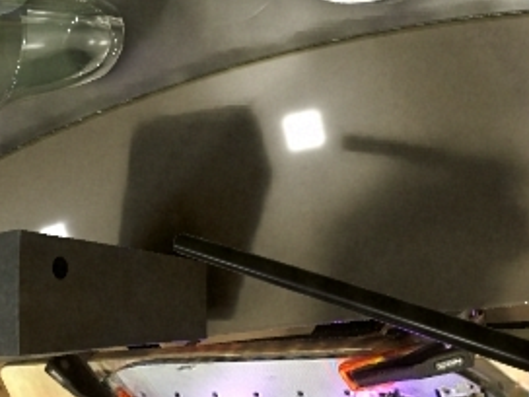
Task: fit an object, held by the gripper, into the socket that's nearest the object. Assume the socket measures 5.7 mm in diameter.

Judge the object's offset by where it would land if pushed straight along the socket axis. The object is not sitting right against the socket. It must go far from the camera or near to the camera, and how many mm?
Near to the camera, by 6.8 mm.
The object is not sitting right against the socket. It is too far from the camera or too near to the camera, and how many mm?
Too far from the camera, by 6.8 mm.
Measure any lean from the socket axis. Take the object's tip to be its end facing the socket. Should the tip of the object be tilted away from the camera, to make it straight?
No
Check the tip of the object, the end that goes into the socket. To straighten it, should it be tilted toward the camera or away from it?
Toward the camera
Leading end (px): (177, 241)
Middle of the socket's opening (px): (60, 268)
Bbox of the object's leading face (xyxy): [171, 232, 184, 251]
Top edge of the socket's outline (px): (59, 256)
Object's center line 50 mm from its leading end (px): (378, 306)
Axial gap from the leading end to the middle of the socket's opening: 31.6 mm
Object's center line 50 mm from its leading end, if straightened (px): (394, 228)
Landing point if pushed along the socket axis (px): (77, 253)
